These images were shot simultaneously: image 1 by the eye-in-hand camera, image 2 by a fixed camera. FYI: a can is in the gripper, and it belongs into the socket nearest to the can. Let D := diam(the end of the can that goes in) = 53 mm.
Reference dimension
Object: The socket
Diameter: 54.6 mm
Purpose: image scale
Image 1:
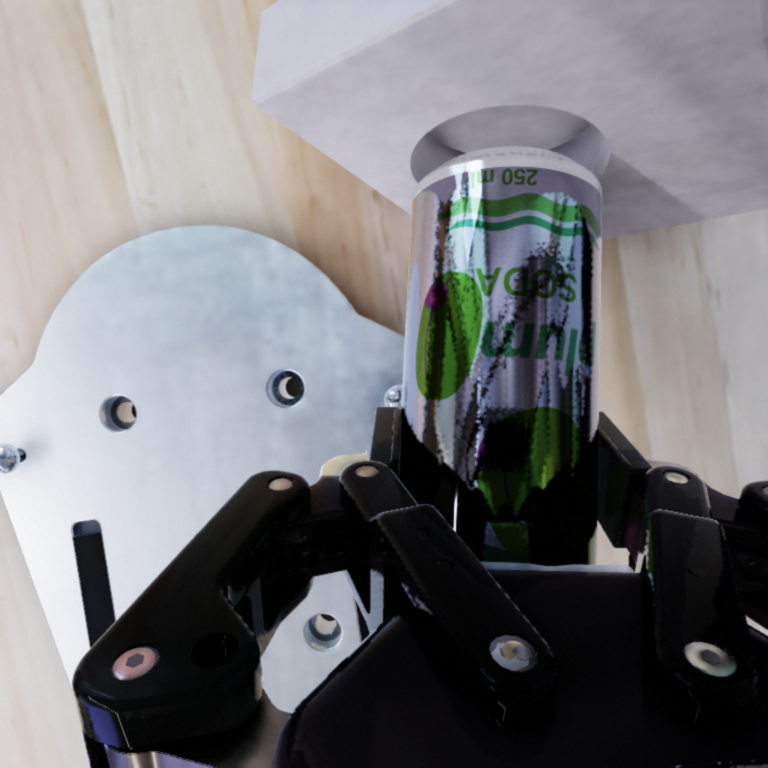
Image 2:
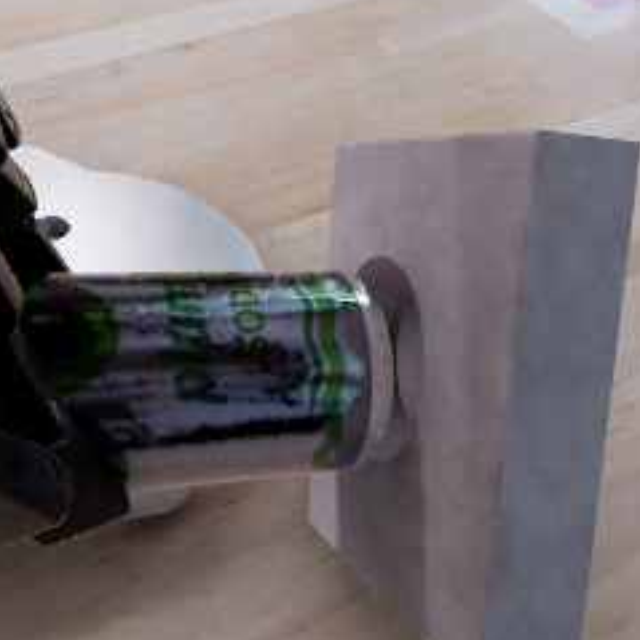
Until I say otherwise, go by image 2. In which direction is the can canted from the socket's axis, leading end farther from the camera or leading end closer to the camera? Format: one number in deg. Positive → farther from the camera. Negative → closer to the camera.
-2
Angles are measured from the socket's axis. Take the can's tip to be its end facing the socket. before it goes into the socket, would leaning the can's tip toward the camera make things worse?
yes
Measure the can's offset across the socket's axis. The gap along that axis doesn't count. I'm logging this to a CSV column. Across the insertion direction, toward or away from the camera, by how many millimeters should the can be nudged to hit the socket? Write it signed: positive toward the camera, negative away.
2.6
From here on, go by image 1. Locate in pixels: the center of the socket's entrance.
(506, 167)
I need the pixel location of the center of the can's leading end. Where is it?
(504, 184)
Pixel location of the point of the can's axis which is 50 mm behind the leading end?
(498, 355)
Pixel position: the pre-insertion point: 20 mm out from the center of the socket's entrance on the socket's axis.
(503, 233)
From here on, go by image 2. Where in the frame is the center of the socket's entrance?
(375, 357)
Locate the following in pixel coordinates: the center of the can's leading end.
(360, 367)
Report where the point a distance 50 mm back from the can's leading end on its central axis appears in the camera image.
(173, 378)
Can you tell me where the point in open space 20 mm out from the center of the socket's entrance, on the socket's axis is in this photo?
(305, 357)
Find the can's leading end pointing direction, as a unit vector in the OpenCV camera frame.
[0.93, -0.03, 0.37]
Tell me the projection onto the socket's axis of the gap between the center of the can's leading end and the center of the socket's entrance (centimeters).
0.33 cm
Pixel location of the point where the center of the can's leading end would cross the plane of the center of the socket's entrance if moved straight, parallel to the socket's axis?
(371, 367)
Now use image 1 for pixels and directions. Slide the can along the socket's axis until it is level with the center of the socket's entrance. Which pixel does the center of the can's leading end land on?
(504, 174)
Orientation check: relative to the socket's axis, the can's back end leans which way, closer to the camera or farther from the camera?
farther
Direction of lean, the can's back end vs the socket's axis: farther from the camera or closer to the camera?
farther
